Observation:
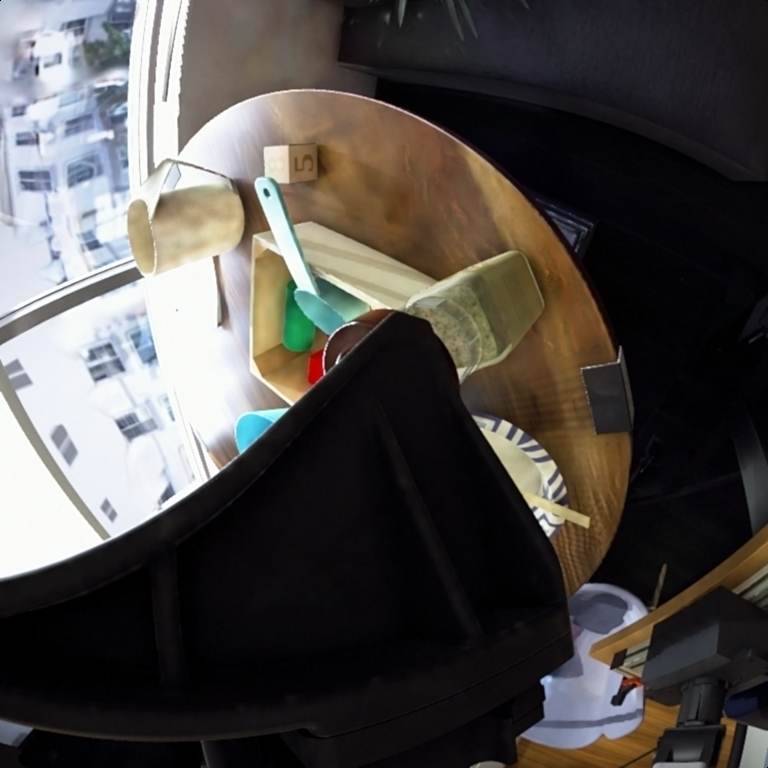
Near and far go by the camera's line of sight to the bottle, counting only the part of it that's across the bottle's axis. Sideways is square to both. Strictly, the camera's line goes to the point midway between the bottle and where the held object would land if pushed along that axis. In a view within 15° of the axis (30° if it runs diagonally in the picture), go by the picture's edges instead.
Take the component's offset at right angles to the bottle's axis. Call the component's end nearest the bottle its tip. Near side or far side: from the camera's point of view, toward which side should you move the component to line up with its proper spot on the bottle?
Far side
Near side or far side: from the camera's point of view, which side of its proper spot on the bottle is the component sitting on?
Near side
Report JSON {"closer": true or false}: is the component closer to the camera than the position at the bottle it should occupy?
{"closer": true}
